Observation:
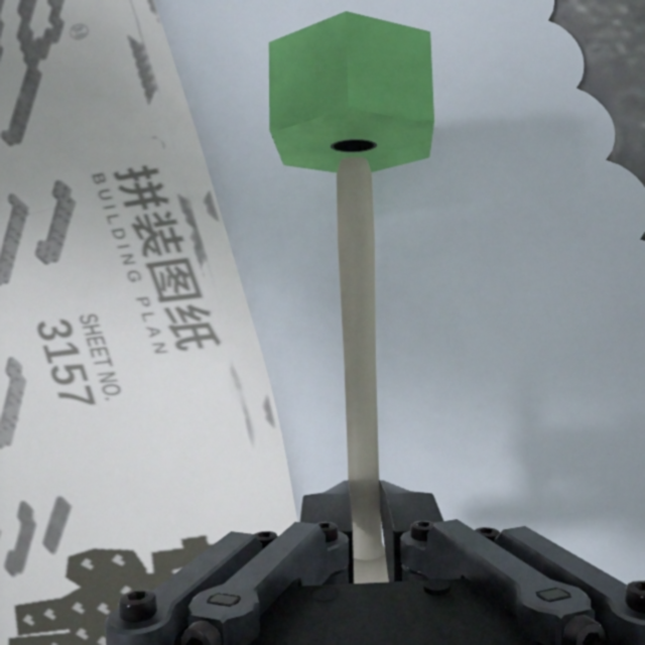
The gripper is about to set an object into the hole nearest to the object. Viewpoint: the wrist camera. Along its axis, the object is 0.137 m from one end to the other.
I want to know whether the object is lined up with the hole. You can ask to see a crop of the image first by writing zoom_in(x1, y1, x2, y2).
zoom_in(260, 90, 480, 310)
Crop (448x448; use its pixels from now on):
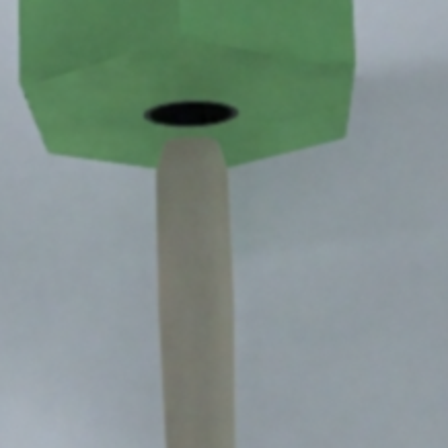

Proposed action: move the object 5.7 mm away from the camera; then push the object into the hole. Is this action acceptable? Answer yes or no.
Yes. It's already straight, so go ahead.

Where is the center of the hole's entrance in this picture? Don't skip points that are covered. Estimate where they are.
x=191, y=114

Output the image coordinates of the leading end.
x=190, y=137

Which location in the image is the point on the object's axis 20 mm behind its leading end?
x=194, y=258

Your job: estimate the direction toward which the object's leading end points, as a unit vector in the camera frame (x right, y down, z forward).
[-0.02, -0.99, 0.16]

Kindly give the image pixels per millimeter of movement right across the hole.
6.2

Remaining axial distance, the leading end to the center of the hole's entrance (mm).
6.1 mm

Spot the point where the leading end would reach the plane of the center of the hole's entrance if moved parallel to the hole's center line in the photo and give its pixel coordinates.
x=189, y=100

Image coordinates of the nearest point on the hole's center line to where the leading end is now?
x=192, y=150
